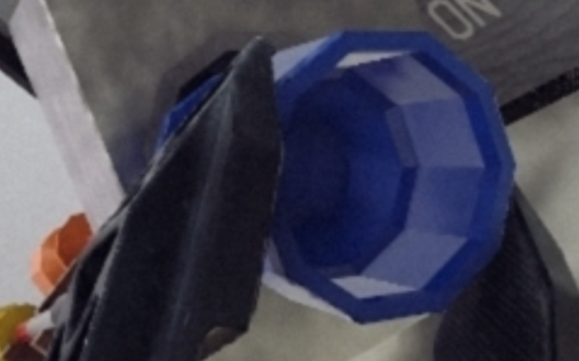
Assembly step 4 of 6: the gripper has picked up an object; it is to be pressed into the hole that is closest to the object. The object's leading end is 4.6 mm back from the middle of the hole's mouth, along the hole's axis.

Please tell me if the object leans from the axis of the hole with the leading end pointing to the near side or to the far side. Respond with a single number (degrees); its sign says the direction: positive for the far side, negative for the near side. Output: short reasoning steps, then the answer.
Leading end at (250, 172)
50 mm back along its center line: (355, 173)
If it were straight, that would be at (354, 139)
The difference has a component of 9.5 px to the near side
At about 5.3 px/mm, that's 9.5 / 5.3 = 1.8 mm
Its back end leans asin(1.8 / 50) = 2° that way, so its leading end points to the far side
Final answer: 2
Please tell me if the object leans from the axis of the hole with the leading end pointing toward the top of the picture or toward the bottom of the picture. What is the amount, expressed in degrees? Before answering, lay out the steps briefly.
Leading end at (250, 172)
50 mm back along its center line: (355, 173)
If it were straight, that would be at (354, 139)
The difference has a component of 32.0 px toward the bottom of the picture
At about 5.98 px/mm, that's 32.0 / 5.98 = 5.4 mm
Its back end leans asin(5.4 / 50) = 6° that way, so its leading end points toward the top of the picture
Final answer: 6° up
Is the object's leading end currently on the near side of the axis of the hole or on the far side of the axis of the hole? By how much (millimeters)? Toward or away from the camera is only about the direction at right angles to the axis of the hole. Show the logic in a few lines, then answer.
Leading end at (250, 172), hole at (265, 144)
Gap along the axis ≈ 4.6 mm
Pushed straight in, it lands at (242, 174)
Its miss has a component of 30.9 px to the near side
Scale that way ≈ 4.24 px/mm
Offset = 30.9 / 4.24 = 7.3 mm
Final answer: 7.3 mm to the near side
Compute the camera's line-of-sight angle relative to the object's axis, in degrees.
20
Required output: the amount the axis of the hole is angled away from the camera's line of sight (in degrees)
23
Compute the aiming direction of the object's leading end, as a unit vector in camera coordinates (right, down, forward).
[-0.49, 0.05, 0.87]
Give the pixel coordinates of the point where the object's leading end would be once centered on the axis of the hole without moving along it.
(272, 141)
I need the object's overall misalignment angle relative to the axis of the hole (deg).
6
